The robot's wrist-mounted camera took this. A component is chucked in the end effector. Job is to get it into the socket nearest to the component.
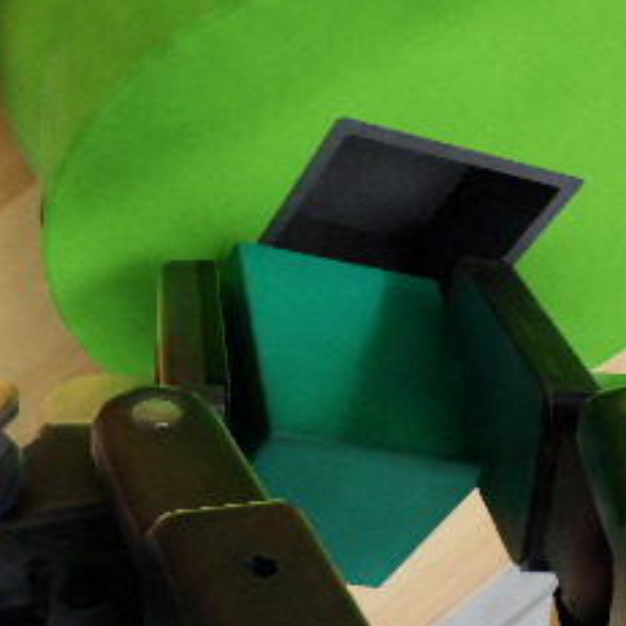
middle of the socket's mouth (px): x=396, y=242
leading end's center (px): x=291, y=328
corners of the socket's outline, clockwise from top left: x=346, y=132, x=562, y=187, x=438, y=334, x=240, y=292
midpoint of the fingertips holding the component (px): x=322, y=317
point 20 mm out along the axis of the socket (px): x=430, y=368
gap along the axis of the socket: 1.6 mm
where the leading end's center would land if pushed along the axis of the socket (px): x=289, y=318
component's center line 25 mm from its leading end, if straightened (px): x=320, y=490

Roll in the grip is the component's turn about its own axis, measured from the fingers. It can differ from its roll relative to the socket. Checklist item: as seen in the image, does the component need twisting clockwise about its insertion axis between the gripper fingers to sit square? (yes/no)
No

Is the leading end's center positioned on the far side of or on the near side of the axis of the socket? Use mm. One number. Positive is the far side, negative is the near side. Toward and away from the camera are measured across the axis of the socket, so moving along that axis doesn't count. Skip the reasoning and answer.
11.2

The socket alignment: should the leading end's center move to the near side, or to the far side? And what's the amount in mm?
near side, 11.2 mm

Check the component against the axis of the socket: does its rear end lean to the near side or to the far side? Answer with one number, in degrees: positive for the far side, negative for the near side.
0

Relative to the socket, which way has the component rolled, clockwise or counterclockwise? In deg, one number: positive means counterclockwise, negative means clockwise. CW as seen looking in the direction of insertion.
0
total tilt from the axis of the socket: 1 deg
